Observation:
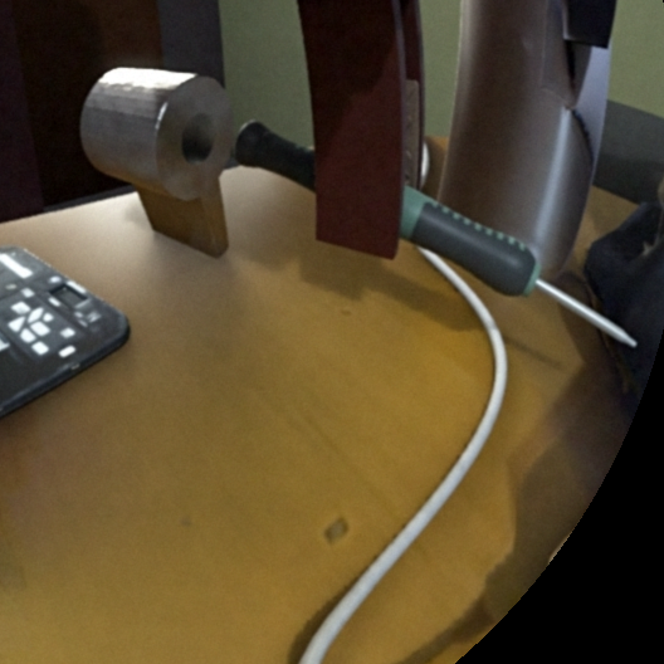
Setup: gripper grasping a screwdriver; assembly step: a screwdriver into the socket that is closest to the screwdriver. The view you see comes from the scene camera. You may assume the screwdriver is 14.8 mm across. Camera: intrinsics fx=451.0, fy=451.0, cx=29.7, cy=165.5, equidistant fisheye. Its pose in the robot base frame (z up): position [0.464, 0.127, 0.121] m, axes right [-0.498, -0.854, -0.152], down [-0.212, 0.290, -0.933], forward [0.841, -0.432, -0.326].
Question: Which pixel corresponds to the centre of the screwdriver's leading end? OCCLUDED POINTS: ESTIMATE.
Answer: (243, 140)

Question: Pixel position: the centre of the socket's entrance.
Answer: (198, 139)

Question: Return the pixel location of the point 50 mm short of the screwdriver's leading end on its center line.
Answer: (386, 204)

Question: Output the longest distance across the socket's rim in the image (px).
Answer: 53 px

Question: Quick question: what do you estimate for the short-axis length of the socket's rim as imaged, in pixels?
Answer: 32 px

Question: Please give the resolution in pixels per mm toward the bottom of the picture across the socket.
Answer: 3.2

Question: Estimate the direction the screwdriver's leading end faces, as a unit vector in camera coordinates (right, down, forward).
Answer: [-0.51, -0.36, 0.78]

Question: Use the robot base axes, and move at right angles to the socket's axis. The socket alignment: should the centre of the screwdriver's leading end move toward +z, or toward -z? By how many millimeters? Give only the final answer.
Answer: +z, 1.6 mm

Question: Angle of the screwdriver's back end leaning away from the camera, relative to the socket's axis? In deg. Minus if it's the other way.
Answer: 3

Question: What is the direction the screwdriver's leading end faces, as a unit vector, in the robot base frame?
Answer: [0.99, 0.00, 0.16]

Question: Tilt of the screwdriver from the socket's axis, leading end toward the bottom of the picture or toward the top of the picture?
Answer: up

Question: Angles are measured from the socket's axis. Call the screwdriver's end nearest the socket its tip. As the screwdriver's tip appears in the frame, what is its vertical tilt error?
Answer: Tip tilted up

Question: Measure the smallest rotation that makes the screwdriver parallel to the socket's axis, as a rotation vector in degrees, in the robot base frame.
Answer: [0, 9, 0]

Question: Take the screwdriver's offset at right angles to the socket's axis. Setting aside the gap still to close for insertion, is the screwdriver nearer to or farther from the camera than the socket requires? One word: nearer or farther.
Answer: farther

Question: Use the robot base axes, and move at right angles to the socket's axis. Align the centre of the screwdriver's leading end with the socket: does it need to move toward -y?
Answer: no

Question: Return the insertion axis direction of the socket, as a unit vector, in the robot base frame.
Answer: [1.00, 0.00, 0.00]
